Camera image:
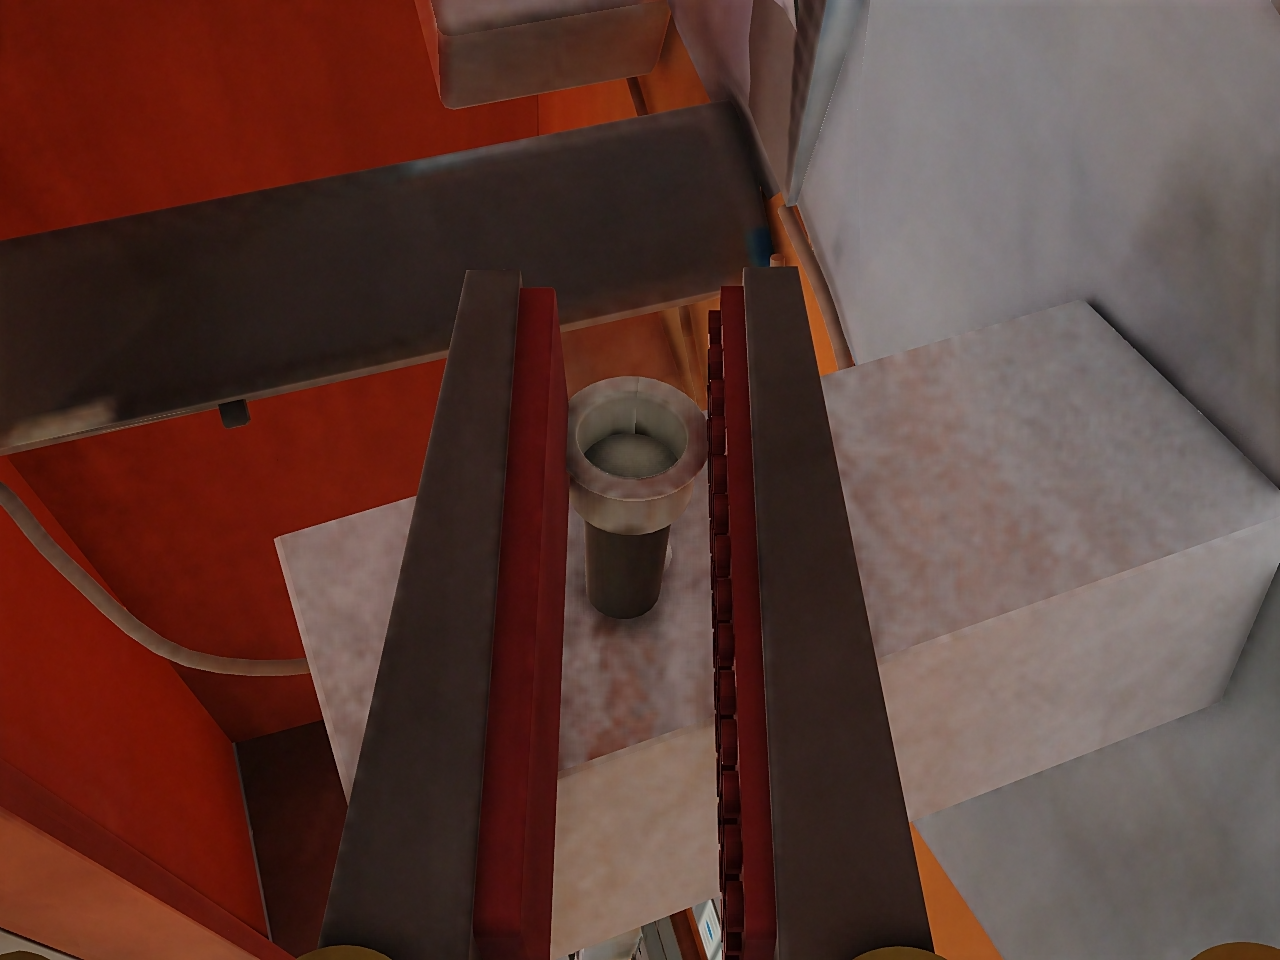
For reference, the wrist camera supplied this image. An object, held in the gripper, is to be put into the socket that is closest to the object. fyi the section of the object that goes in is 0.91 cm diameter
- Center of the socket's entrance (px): (627, 554)
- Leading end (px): (622, 590)
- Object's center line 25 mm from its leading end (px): (631, 448)
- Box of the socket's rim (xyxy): [583, 522, 671, 587]
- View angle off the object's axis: 33.2 degrees
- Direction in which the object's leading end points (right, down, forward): [-0.04, 0.61, 0.79]
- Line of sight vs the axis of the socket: 41.8 degrees
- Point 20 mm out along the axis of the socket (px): (619, 427)
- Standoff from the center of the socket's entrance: 1.6 mm
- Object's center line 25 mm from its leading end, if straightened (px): (611, 425)
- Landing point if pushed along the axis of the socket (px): (623, 600)
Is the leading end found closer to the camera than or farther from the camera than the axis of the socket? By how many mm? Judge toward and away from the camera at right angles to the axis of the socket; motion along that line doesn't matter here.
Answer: Closer, 6.8 mm
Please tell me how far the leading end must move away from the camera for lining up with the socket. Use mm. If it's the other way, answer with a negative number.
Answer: 6.8
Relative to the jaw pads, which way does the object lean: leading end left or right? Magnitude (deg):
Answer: Left, 4.1 degrees
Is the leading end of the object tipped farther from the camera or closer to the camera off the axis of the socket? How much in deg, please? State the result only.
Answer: Farther, 7.3 degrees
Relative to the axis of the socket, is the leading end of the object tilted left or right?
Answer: Left
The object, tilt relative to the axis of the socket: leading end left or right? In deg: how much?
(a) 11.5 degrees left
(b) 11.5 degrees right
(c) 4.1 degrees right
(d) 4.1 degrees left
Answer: d
